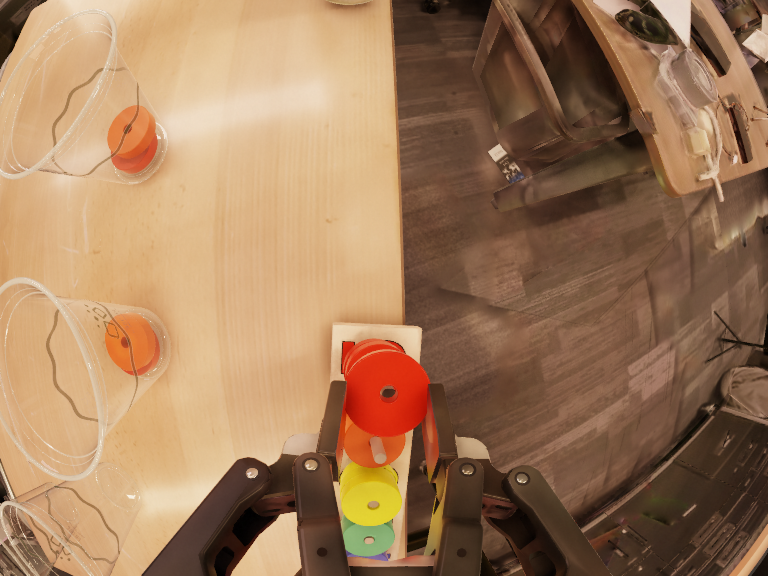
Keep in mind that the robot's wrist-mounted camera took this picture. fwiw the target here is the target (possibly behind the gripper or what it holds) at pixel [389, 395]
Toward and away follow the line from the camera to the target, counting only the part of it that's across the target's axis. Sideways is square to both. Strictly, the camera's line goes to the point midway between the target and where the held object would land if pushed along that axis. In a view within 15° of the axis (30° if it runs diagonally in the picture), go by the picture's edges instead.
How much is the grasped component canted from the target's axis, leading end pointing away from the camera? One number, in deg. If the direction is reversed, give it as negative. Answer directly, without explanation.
9

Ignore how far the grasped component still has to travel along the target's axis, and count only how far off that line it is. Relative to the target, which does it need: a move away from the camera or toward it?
away

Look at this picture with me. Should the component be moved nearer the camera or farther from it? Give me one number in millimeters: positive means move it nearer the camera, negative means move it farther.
-6 mm
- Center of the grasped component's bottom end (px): x=386, y=390
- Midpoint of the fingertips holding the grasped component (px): x=386, y=394
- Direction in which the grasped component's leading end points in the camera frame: [-0.04, 0.10, 0.99]
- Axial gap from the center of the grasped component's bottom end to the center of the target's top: 8 mm
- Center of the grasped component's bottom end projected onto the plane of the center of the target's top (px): x=383, y=384
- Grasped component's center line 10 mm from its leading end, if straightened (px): x=389, y=398
